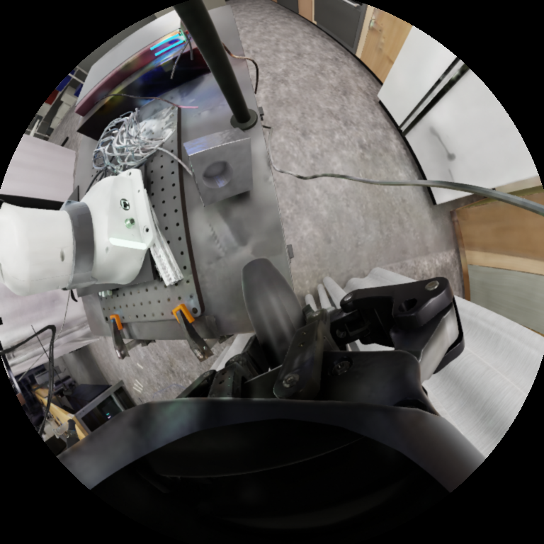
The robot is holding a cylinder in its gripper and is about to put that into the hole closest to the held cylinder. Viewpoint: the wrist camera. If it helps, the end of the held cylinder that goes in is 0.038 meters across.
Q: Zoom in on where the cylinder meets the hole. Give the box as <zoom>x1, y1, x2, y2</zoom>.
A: <zoom>90, 60, 410, 380</zoom>
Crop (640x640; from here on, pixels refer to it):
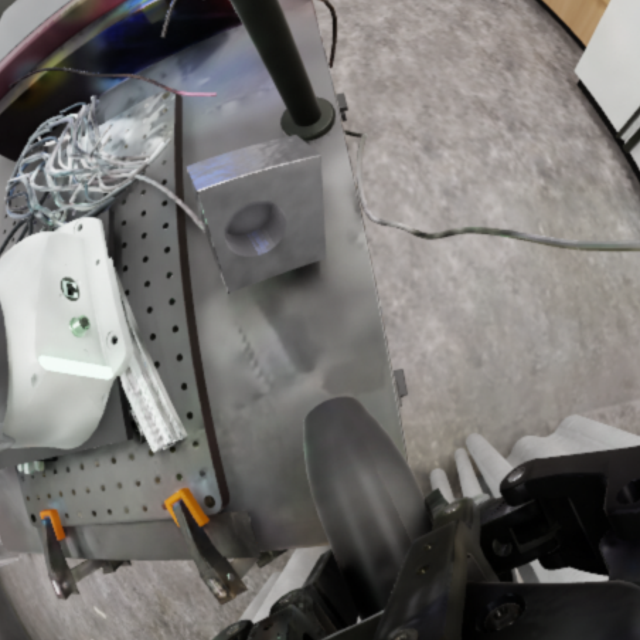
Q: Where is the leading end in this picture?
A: (330, 412)
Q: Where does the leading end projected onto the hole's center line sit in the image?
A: (361, 403)
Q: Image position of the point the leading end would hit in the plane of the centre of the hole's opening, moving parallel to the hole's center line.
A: (234, 232)
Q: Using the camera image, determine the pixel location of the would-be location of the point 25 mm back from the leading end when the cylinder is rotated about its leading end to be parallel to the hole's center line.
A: (359, 463)
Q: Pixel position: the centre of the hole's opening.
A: (256, 229)
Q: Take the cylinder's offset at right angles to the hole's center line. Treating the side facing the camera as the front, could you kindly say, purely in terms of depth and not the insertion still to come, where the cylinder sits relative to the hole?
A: In front of it
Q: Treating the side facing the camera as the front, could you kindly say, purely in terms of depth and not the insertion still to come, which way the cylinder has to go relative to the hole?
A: Toward the back
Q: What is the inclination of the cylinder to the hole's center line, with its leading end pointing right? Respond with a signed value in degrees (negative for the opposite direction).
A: 5.3
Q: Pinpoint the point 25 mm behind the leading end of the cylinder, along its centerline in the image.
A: (353, 465)
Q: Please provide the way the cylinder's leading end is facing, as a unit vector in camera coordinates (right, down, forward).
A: [-0.38, -0.83, 0.41]
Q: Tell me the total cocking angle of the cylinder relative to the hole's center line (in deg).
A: 5.4
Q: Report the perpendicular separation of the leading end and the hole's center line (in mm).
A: 14.6
